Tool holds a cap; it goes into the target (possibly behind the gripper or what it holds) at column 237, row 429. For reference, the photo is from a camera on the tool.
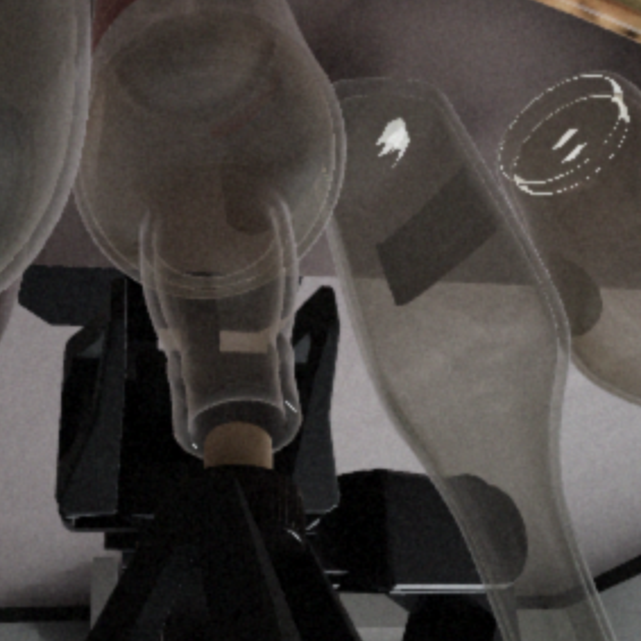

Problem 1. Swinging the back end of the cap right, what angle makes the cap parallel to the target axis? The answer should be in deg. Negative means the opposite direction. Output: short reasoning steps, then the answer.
Leading end at [238, 440]
10 mm back along its center line: [237, 477]
If it were straight, that would be at [242, 477]
The difference has a component of 4.8 px left
At about 4.53 px/mm, that's 4.8 / 4.53 = 1.1 mm
Its back end leans asin(1.1 / 10) = 6° that way, so its leading end points right
Answer: 6
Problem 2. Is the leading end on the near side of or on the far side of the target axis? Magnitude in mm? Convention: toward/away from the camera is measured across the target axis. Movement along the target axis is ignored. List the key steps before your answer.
Leading end at [238, 440], target at [237, 429]
Gap along the axis ≈ 2.9 mm
Pushed straight in, it lands at [237, 429]
Its miss has a component of 0.3 px to the near side
Scale that way ≈ 2.35 px/mm
Offset = 0.3 / 2.35 = 0.1 mm
Answer: Near side, 0.1 mm
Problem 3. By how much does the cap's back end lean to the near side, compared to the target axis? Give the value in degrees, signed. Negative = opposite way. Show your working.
Leading end at [238, 440]
10 mm back along its center line: [237, 477]
If it were straight, that would be at [242, 477]
The difference has a component of 0.9 px to the near side
At about 2.16 px/mm, that's 0.9 / 2.16 = 0.4 mm
Its back end leans asin(0.4 / 10) = 2° that way, so its leading end points to the far side
Answer: 2
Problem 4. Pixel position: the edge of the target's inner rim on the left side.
[189, 435]
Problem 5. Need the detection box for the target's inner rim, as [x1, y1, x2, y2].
[188, 400, 287, 455]
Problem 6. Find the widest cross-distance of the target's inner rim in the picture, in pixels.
99 px
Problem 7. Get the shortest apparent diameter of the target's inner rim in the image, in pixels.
54 px
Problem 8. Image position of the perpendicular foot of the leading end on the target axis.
[239, 440]
